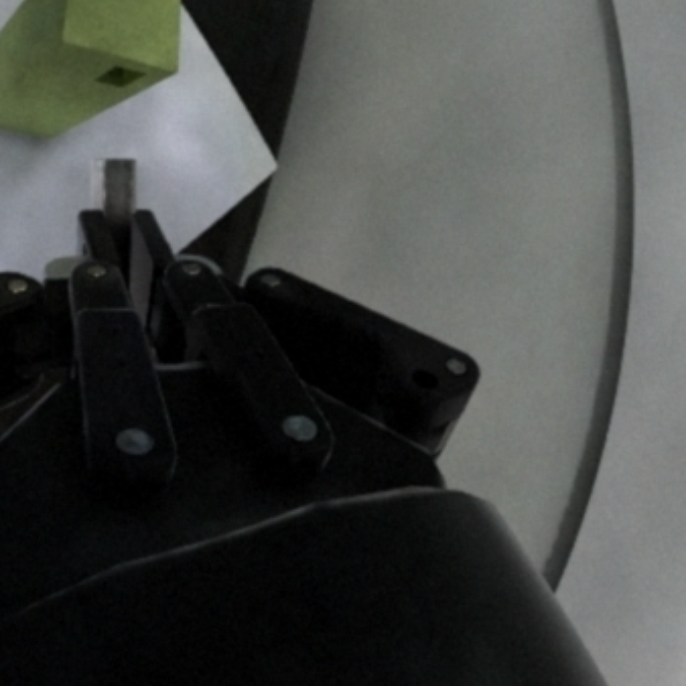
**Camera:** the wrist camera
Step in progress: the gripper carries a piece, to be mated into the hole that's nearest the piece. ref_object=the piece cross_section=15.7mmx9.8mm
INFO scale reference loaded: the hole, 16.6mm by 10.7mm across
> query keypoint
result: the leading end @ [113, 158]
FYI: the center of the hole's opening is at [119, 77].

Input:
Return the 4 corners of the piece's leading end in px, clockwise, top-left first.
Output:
[90, 159], [105, 157], [136, 157], [120, 159]
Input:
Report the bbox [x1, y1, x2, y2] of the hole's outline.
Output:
[93, 65, 147, 88]
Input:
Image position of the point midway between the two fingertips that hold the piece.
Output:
[113, 238]
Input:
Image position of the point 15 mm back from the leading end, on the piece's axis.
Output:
[112, 207]
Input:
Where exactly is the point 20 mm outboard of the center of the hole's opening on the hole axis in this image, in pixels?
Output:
[114, 137]
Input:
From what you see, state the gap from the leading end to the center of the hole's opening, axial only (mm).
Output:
26.5
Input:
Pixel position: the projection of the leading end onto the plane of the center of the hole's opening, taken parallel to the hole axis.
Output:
[119, 77]
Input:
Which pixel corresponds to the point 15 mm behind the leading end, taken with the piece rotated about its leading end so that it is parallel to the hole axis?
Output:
[108, 207]
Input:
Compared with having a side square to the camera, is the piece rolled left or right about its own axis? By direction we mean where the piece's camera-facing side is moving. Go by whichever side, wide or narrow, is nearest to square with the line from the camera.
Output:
Right
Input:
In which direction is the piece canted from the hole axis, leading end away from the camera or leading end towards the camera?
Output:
Towards
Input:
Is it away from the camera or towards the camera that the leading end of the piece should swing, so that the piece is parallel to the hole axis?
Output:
Away
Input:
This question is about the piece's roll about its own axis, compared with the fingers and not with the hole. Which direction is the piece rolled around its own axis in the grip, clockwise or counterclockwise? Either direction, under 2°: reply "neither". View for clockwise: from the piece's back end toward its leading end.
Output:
Clockwise
